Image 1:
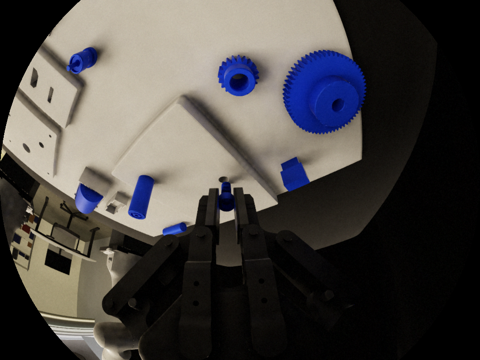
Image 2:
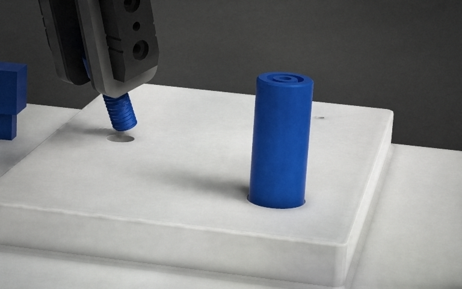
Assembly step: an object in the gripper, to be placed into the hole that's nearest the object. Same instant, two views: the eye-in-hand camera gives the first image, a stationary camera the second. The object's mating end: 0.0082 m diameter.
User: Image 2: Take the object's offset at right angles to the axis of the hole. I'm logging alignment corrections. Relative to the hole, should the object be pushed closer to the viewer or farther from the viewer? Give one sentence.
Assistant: It should be pushed closer to the viewer.
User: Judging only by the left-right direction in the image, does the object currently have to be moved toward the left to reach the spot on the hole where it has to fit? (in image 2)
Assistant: Yes
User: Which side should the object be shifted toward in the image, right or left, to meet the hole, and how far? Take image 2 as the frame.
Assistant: Left, 1 mm
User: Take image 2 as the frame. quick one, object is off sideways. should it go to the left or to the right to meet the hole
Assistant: to the left
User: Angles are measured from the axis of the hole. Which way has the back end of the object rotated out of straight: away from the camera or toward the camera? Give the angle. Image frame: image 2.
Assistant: Toward the camera, 15°
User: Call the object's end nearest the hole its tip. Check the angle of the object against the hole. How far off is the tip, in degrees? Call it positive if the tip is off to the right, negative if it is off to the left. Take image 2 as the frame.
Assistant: +17°
